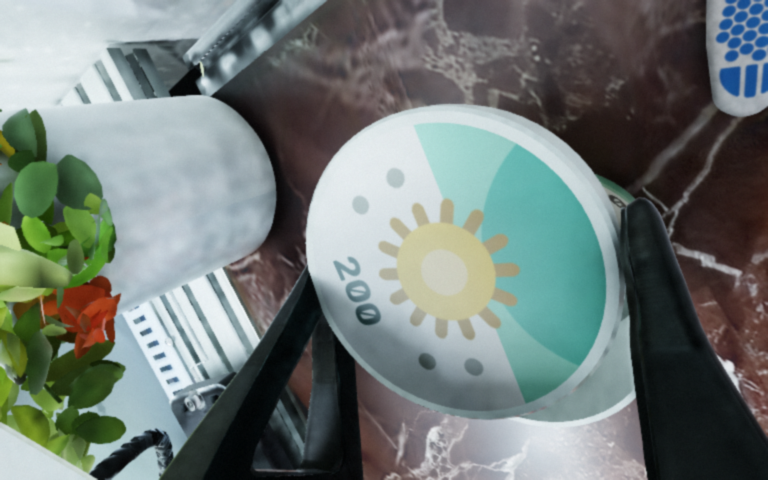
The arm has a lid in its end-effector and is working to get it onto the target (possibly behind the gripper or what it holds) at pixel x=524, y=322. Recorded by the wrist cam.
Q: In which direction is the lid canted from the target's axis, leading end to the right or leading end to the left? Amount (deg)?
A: 1 degree left
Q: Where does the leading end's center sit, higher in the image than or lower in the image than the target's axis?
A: Higher
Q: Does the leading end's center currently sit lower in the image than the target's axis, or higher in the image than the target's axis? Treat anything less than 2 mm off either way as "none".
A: Higher
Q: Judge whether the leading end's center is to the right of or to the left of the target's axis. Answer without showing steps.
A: Left
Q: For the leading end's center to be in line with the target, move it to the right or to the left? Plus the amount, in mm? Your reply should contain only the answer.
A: 14.8 mm right
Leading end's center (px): [459, 257]
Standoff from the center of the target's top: 24.4 mm
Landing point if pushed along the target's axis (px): [485, 231]
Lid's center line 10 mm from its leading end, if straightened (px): [446, 270]
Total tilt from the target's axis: 1 degree
